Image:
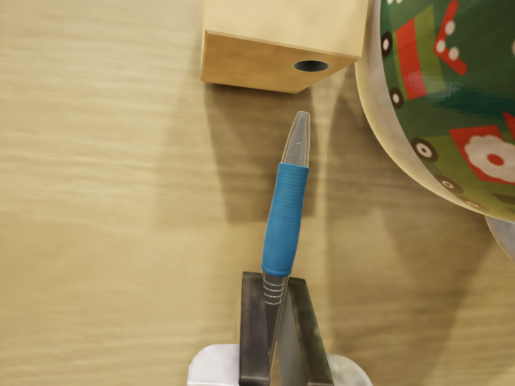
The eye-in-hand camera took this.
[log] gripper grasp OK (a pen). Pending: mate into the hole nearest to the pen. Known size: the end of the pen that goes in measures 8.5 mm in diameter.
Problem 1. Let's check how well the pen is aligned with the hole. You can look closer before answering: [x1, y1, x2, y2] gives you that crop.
[200, 30, 420, 250]
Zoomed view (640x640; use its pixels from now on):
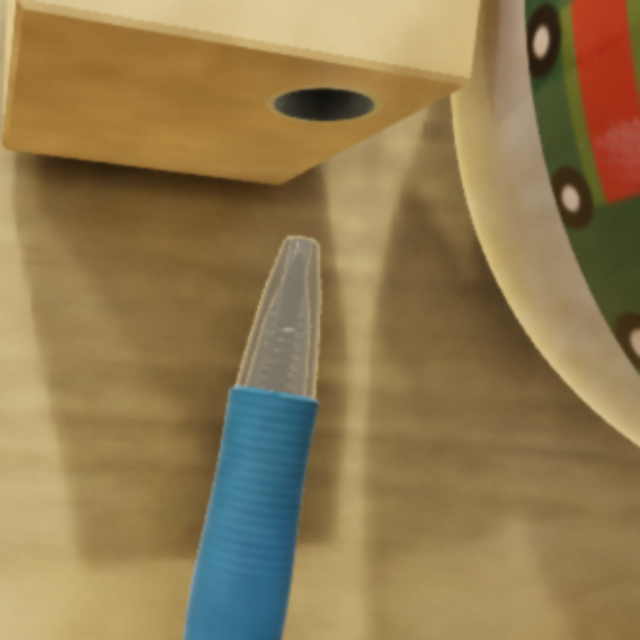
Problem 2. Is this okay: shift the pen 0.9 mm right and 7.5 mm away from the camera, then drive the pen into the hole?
Not yet. That move goes the wrong way. Tilt the pen's back end 5° right and 3° away from the camera, pivoting on its leading end. Shift the pen 0.9 mm right and 7.5 mm toward the camera. Then push it straight in.
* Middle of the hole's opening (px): [323, 105]
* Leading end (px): [302, 239]
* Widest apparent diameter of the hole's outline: 101 px
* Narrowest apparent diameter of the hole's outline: 33 px
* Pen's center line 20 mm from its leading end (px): [268, 419]
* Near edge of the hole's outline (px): [325, 88]
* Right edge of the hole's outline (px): [374, 106]
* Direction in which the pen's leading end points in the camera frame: [0.17, -0.98, -0.12]
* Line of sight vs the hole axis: 73°
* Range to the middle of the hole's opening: 8.6 cm
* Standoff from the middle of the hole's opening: 11.7 mm
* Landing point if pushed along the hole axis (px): [312, 128]
